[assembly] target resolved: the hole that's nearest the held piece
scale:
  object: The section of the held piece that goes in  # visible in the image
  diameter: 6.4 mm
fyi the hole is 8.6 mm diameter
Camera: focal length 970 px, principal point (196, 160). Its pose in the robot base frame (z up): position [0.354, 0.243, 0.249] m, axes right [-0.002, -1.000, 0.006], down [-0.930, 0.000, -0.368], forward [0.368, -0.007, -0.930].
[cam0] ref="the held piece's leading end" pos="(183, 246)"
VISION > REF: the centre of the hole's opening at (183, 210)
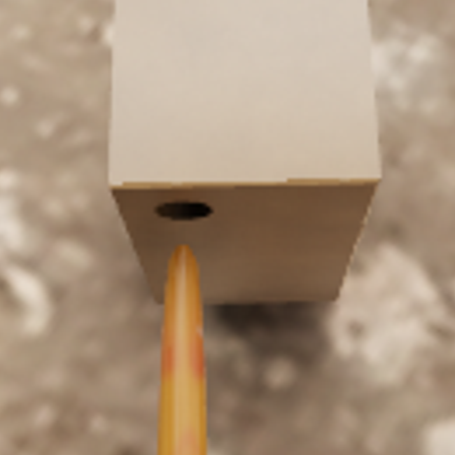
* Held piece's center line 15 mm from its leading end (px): (182, 342)
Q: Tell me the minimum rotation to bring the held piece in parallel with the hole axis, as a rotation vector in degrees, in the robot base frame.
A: [0, 0, 0]
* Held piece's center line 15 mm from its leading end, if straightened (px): (182, 342)
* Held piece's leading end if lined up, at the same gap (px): (183, 231)
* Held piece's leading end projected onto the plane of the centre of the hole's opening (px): (183, 226)
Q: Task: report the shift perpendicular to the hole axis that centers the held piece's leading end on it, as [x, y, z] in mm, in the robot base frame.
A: [0.0, -0.1, 7.9]
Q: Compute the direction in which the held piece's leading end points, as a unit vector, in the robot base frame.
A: [1.00, 0.00, -0.01]
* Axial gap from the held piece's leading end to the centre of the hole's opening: 3.2 mm
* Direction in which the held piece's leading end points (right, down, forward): [0.00, -0.93, 0.37]
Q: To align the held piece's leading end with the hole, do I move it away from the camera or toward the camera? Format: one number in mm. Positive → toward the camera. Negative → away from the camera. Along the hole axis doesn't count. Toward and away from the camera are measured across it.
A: 7.9
